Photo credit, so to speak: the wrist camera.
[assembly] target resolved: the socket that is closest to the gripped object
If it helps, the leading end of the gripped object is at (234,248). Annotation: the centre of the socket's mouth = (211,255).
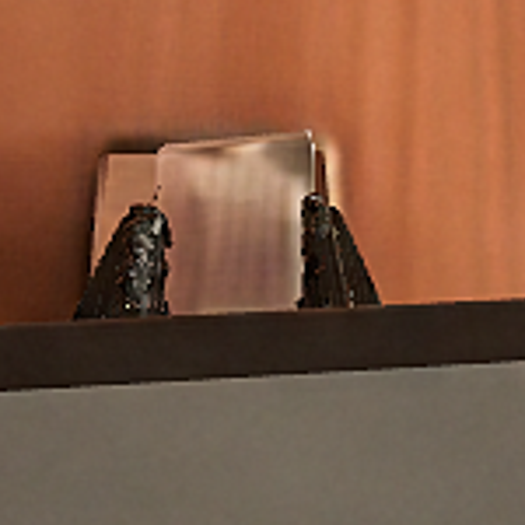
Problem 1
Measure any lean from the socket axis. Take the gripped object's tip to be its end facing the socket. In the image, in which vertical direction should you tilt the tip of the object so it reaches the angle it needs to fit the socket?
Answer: Down

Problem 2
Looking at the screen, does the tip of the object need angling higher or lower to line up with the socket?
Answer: Lower

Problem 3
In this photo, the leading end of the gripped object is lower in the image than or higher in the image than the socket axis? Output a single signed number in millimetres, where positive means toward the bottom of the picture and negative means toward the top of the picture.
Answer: -1

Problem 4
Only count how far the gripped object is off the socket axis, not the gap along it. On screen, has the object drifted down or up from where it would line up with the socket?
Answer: Up

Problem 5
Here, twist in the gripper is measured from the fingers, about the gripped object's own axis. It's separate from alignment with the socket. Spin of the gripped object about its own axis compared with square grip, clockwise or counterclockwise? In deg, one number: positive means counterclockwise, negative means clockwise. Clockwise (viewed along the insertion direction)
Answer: +1

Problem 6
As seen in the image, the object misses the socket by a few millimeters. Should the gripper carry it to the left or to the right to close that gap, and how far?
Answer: To the left, 3 mm

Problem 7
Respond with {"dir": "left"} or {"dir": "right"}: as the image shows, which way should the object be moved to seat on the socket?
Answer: {"dir": "left"}
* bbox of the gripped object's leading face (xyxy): [150, 129, 314, 366]
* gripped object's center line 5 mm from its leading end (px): (233,259)
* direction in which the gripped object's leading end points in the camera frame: [-0.13, -0.11, 0.99]
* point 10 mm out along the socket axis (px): (209,265)
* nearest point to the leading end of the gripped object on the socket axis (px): (210,259)
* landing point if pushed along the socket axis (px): (234,245)
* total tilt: 10°
